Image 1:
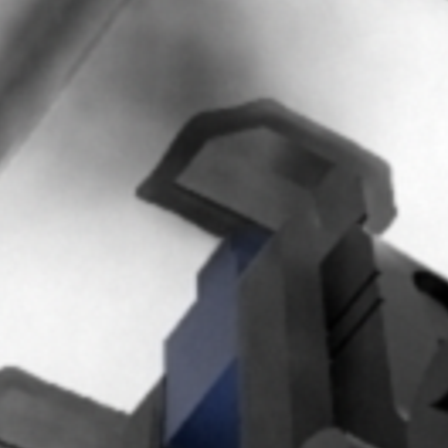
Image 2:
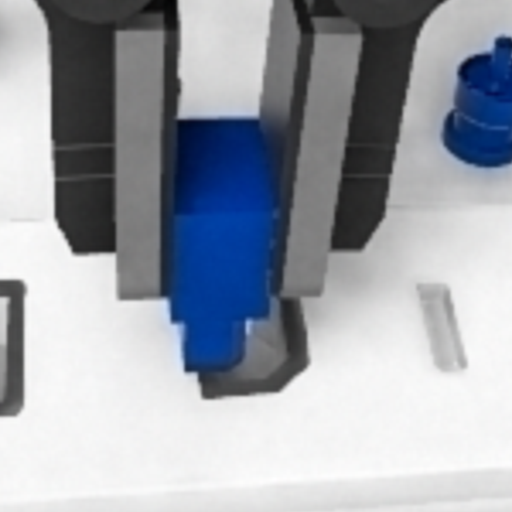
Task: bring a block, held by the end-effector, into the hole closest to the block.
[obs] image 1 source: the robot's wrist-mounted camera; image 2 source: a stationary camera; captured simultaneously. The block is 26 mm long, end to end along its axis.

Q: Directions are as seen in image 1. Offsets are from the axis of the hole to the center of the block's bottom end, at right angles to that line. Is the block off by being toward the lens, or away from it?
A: Away from the lens, 7.3 mm.

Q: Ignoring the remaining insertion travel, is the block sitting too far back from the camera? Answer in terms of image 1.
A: Yes.

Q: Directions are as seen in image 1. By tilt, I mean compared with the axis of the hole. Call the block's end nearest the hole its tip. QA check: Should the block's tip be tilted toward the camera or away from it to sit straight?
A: The tip should be tilted 6.9° toward the camera.

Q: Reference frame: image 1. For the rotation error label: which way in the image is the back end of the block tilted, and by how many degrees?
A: Left, 4.3°

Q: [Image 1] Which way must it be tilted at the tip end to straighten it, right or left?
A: left

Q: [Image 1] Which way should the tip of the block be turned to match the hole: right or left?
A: Left
